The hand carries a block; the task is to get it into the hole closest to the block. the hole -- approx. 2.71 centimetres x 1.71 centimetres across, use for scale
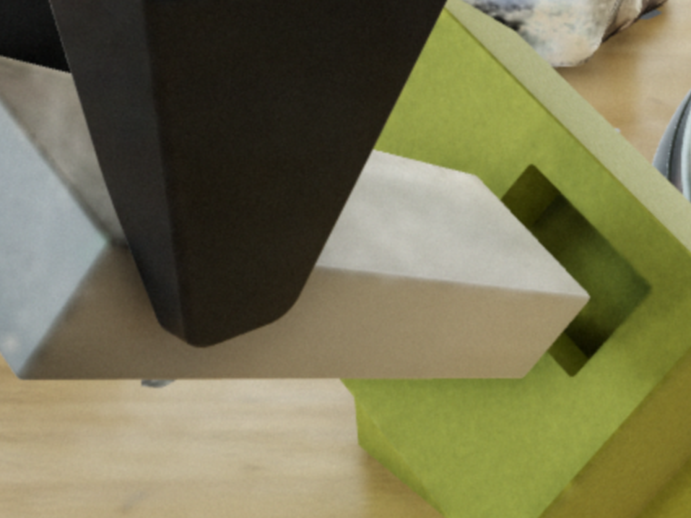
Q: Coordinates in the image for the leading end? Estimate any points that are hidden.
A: (499, 275)

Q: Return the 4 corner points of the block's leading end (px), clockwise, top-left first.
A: (475, 172), (593, 297), (524, 381), (412, 255)

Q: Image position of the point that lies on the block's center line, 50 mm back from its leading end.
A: (216, 240)

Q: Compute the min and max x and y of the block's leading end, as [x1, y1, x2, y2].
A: [412, 172, 593, 381]

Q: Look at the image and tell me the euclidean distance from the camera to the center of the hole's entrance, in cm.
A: 17.8 cm

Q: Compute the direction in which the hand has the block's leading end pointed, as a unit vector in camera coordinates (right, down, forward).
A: [0.45, 0.02, 0.89]

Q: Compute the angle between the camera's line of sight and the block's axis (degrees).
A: 33°

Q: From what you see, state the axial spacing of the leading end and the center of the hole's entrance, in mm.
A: 12 mm

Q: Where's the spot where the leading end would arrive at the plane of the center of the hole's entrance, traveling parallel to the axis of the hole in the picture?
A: (545, 286)

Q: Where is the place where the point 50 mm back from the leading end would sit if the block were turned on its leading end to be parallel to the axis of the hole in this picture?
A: (224, 209)

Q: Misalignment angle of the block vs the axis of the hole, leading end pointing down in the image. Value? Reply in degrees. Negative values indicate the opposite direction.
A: -3

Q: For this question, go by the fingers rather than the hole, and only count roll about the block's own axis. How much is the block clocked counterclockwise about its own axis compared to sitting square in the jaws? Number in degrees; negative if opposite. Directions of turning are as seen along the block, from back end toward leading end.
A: -20

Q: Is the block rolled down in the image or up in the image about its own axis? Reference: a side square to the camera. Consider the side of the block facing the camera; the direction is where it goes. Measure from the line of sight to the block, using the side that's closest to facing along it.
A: Down
